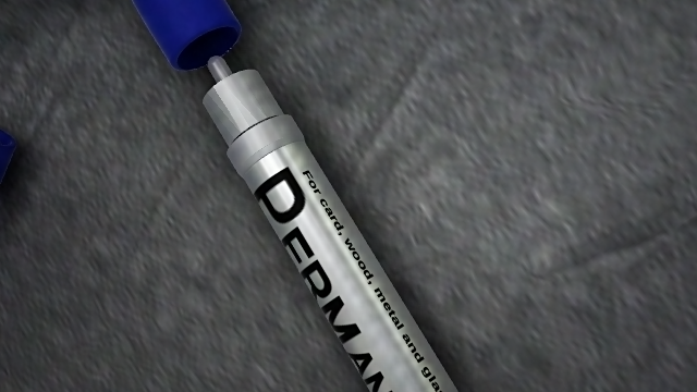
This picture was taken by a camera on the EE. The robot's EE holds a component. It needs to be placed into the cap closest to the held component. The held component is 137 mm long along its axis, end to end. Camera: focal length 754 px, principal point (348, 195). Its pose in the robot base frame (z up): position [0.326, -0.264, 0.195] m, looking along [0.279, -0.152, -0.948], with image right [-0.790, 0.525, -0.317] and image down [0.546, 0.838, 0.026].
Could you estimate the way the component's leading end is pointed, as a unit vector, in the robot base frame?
[0.00, -1.00, -0.01]

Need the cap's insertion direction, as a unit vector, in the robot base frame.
[0.00, -1.00, 0.01]

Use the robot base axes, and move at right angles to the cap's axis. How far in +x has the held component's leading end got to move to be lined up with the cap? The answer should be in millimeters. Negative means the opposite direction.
+0.4

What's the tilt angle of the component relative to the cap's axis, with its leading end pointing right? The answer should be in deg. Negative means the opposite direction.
+1

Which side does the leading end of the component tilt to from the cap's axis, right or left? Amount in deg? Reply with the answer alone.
Right, 1°

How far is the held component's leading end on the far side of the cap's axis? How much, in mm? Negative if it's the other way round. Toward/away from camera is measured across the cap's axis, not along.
-1.6

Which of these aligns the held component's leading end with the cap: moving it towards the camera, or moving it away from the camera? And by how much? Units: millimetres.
Away, 1.6 mm

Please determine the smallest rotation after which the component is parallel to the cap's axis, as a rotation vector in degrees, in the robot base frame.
[-1, 0, 0]

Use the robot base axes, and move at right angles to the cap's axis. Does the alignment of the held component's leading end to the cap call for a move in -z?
Yes

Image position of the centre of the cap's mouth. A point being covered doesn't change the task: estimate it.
(207, 48)

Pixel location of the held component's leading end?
(212, 57)

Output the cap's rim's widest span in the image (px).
69 px

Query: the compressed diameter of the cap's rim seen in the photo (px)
28 px

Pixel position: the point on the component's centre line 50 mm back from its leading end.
(339, 267)

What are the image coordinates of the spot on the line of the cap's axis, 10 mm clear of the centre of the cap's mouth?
(232, 88)

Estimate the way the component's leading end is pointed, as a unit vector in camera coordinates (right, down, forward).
[-0.52, -0.84, 0.16]

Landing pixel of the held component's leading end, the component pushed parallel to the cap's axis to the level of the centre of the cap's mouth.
(205, 46)

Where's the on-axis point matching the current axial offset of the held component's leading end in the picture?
(214, 59)

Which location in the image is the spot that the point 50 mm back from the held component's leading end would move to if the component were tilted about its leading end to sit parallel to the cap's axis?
(341, 266)

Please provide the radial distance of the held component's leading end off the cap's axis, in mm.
1.6 mm
